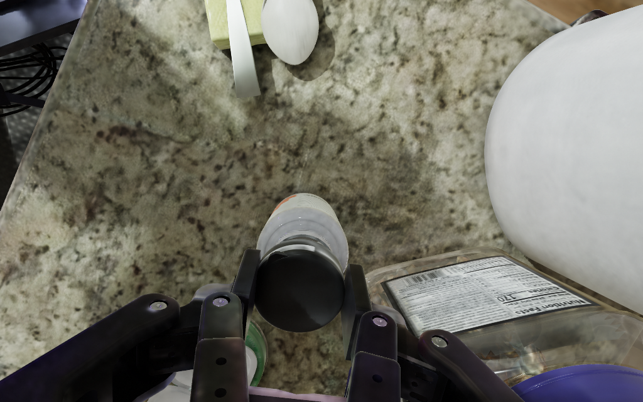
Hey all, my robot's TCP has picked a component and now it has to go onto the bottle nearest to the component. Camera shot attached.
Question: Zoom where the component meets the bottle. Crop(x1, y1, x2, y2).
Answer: crop(220, 200, 350, 330)
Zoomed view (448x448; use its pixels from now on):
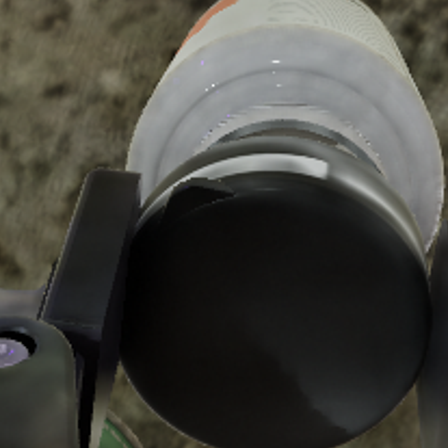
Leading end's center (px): (277, 269)
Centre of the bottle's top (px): (283, 231)
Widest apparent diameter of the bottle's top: 231 px
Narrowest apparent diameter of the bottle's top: 219 px
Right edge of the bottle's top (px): (398, 236)
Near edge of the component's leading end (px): (283, 133)
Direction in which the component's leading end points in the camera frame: [0.00, -0.33, 0.94]
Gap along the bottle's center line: 5 mm
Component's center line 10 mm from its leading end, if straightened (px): (275, 296)
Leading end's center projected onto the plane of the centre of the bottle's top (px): (277, 256)
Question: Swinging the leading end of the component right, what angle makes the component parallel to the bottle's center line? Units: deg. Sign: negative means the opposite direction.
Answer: -2
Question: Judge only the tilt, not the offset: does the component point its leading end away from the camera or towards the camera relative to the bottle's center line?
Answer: Towards
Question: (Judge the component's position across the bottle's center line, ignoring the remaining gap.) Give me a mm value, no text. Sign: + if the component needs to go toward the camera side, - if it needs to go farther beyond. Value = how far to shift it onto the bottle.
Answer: 4
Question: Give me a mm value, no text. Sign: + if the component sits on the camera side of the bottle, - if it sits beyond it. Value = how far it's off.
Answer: -4
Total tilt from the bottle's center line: 12°
